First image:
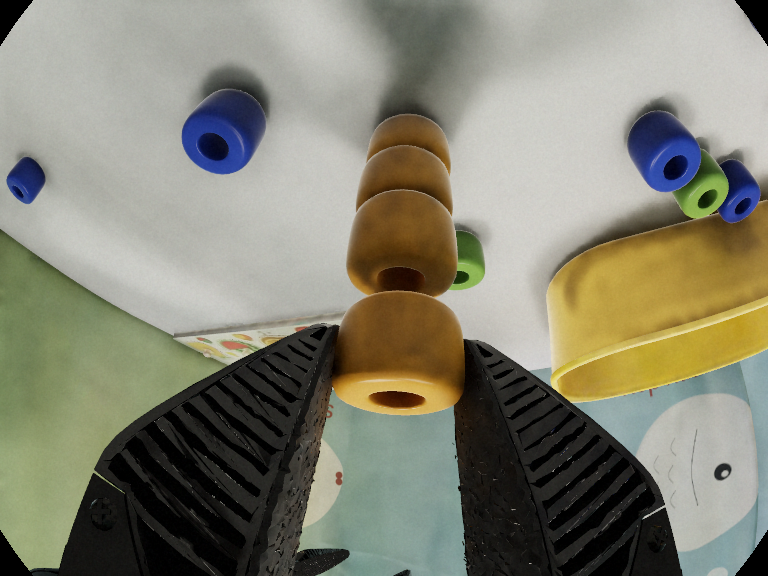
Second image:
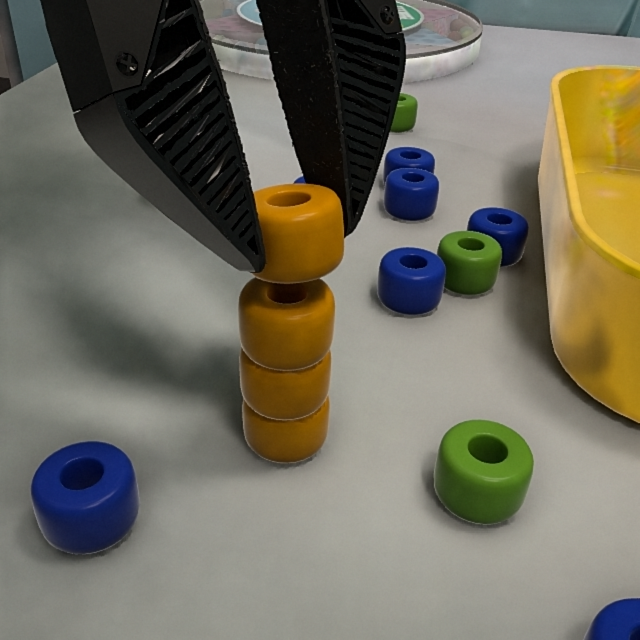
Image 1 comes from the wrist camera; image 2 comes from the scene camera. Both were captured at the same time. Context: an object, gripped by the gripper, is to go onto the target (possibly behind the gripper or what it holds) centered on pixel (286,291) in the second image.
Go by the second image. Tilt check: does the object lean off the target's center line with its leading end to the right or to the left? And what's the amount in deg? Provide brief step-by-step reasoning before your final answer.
Leading end at (294, 264)
10 mm back along its center line: (291, 230)
If it were straight, that would be at (295, 231)
The difference has a component of 3.7 px to the left
At about 3.74 px/mm, that's 3.7 / 3.74 = 1.0 mm
Its rear end leans asin(1.0 / 10) = 6° that way, so its leading end points to the right
So: 6° right

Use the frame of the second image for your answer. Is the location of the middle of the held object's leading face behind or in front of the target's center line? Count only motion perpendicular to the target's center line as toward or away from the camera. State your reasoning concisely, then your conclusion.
The second image: leading end at (294, 264), target at (286, 291)
The first image: leading end at (401, 322), target at (400, 281)
Let g be the gap along the axis, d the offset away from the second image's camera, and s the offset to the right in the second image
s ≈ 2.0 mm
In the second image it looks 7.6 mm out along the axis: 0.84 g + 0.55 d = 7.6
In the first image it looks 9.5 mm out along the axis: 0.85 g - 0.37 d + 0.37 s = 9.5
Solving: g = 9.8 mm, d = -1.2 mm
So: in front

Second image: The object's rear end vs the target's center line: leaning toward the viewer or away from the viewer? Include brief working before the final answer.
If it were straight, the object would be seen about 59° from end-on
It's seen about 65° from end-on
Its rear end leans 65 - 59 = 6° away from the viewer, so its leading end points toward the viewer
So: away

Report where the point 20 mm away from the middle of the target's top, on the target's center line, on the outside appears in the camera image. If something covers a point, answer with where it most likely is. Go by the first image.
(396, 361)

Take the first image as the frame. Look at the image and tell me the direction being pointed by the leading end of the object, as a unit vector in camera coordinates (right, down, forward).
[0.08, -0.79, 0.61]

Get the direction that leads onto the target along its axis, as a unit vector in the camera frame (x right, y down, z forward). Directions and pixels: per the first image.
[0.07, -0.86, 0.50]

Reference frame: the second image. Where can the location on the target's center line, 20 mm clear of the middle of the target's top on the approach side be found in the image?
(287, 229)

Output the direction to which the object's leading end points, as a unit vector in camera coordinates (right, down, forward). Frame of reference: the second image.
[0.07, 0.87, 0.50]

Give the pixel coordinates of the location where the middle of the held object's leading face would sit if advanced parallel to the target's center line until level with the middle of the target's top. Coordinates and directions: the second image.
(293, 293)

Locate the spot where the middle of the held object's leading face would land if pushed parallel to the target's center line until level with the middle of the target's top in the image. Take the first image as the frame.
(403, 286)

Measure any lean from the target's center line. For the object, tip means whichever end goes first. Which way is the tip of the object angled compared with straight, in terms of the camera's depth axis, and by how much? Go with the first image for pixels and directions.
Away from the camera, 8°

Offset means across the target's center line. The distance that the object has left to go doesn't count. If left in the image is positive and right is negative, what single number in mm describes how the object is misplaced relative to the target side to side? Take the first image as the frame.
-0.7 mm

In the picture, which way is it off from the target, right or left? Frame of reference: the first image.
right
